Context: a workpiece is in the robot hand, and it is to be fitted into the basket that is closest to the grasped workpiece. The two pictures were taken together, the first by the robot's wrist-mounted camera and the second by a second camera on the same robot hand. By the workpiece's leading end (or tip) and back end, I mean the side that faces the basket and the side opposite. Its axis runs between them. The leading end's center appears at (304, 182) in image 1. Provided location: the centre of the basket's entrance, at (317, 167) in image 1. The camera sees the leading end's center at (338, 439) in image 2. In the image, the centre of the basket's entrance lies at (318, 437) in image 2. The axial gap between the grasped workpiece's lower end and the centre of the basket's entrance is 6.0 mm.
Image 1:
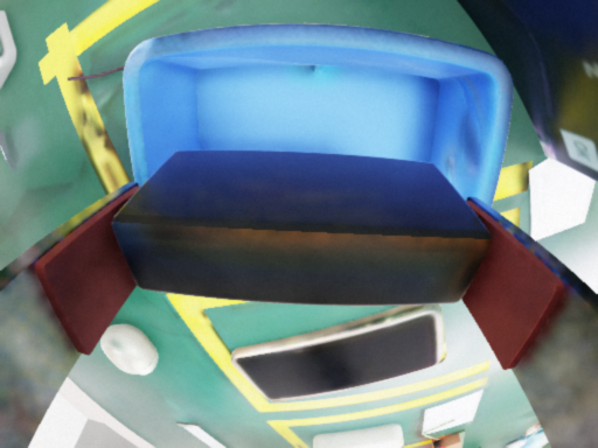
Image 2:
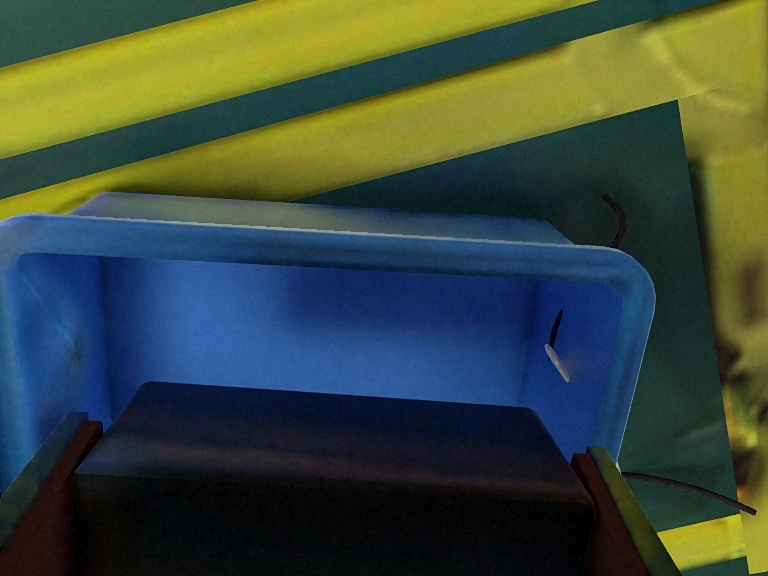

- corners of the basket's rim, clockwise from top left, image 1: (134, 58), (503, 73), (460, 271), (162, 259)
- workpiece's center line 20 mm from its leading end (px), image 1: (303, 216)
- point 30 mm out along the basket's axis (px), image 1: (319, 200)
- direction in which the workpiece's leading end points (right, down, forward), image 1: [0.03, -0.58, 0.81]
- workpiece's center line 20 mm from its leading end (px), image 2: (337, 483)
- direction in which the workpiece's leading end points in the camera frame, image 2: [-0.05, -0.24, 0.97]
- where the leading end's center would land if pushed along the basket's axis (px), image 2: (338, 424)
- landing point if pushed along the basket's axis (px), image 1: (304, 177)
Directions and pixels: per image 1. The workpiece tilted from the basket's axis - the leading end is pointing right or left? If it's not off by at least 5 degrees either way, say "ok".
ok
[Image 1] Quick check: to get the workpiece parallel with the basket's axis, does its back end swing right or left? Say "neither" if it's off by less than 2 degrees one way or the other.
neither
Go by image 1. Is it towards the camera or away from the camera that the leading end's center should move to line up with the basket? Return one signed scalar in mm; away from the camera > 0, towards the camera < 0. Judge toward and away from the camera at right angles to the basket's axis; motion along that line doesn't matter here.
-3.7
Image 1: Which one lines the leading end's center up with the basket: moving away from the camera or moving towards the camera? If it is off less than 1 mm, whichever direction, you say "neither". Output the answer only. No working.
towards
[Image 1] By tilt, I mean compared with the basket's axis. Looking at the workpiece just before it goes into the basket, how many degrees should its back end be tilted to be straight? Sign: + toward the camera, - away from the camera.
+9°
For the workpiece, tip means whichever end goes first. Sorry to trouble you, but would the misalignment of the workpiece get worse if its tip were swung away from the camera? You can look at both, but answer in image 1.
No
